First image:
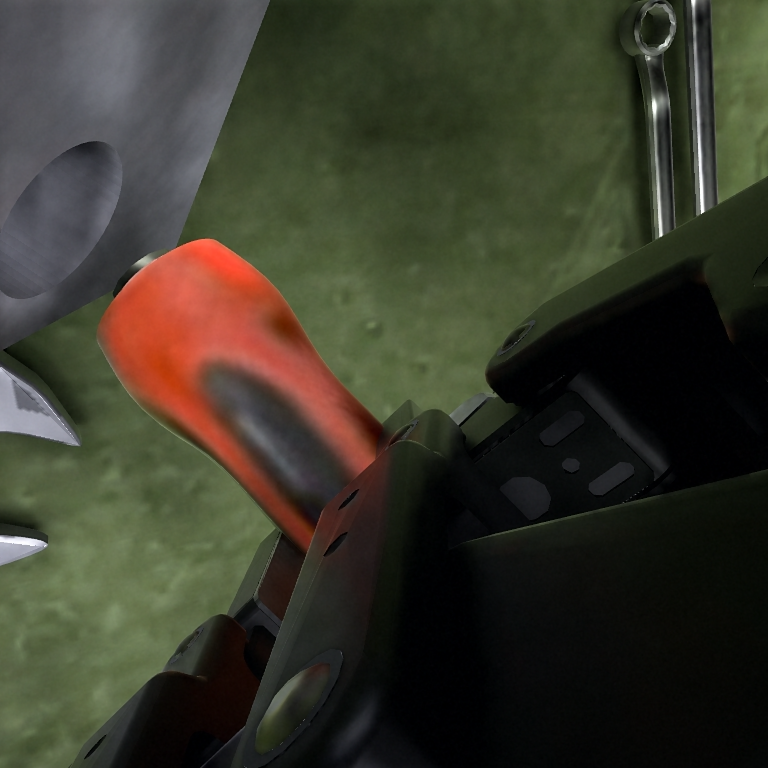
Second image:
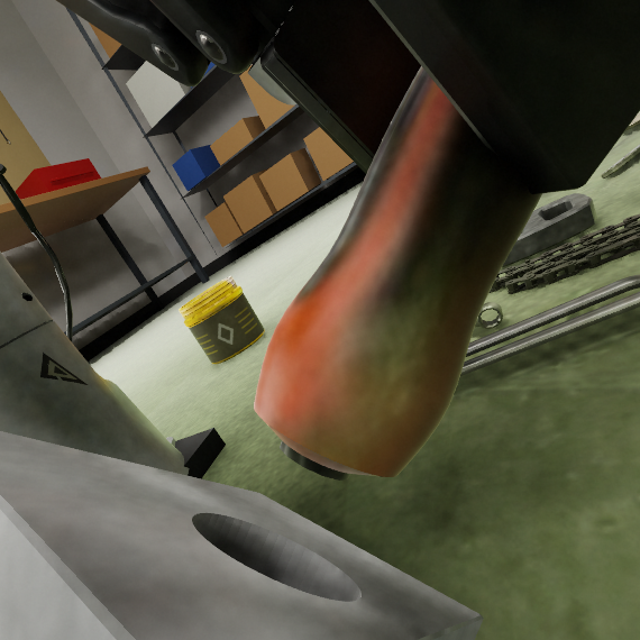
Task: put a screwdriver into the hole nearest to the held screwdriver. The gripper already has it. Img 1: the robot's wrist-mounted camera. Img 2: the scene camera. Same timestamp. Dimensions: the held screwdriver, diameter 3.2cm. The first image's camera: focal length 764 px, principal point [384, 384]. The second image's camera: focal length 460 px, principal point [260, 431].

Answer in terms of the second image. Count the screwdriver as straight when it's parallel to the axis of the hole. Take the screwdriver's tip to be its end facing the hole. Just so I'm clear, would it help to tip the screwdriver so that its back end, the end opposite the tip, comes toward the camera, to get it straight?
No
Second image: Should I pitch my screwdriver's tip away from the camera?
No.
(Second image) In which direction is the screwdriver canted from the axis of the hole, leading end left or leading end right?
left
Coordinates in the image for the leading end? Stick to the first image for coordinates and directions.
[144, 276]
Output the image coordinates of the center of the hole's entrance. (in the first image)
[62, 222]
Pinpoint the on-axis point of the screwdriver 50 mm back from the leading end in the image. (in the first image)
[329, 477]
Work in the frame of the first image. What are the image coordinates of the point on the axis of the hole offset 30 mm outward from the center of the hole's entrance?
[198, 311]
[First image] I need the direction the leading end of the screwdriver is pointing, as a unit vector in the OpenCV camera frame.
[-0.68, -0.72, 0.09]
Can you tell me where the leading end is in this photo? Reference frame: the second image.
[313, 460]
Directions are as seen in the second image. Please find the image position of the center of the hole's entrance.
[276, 552]
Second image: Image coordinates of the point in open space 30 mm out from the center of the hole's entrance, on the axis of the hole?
[340, 402]
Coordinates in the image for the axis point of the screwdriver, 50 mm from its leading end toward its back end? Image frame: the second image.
[448, 184]
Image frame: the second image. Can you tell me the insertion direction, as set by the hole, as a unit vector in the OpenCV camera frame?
[-0.40, 0.92, 0.00]
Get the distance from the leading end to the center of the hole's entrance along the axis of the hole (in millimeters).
18 mm
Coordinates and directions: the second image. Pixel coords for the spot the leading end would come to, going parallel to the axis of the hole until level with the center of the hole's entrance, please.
[274, 551]
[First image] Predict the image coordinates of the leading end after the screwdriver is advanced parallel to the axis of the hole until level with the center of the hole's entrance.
[62, 221]
